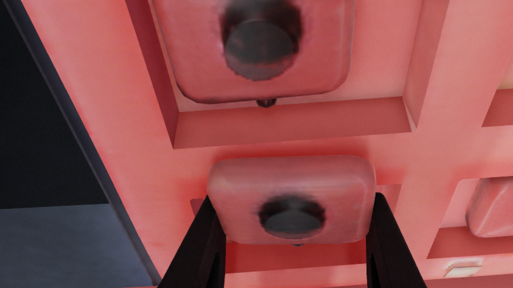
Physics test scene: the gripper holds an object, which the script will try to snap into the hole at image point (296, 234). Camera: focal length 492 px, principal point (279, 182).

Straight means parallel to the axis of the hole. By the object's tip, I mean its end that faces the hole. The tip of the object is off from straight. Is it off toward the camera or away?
toward
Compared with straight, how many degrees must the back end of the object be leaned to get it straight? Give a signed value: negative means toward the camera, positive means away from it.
-5°
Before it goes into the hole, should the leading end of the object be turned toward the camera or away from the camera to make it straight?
away
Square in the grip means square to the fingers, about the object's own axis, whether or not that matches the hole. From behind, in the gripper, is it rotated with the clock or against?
against
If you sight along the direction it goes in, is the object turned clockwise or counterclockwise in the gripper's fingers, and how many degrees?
Counterclockwise, 3 degrees
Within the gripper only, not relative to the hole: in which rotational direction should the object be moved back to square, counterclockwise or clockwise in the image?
Clockwise
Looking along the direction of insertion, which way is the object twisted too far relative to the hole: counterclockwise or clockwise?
counterclockwise
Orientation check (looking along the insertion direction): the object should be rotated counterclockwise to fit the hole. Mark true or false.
False
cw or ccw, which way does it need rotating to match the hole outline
cw
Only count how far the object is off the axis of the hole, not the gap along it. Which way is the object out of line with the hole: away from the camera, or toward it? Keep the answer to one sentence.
It is out of line toward the camera.
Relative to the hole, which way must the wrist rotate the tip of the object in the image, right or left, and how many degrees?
Left, 6 degrees
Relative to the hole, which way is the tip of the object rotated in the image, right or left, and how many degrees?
Right, 6 degrees
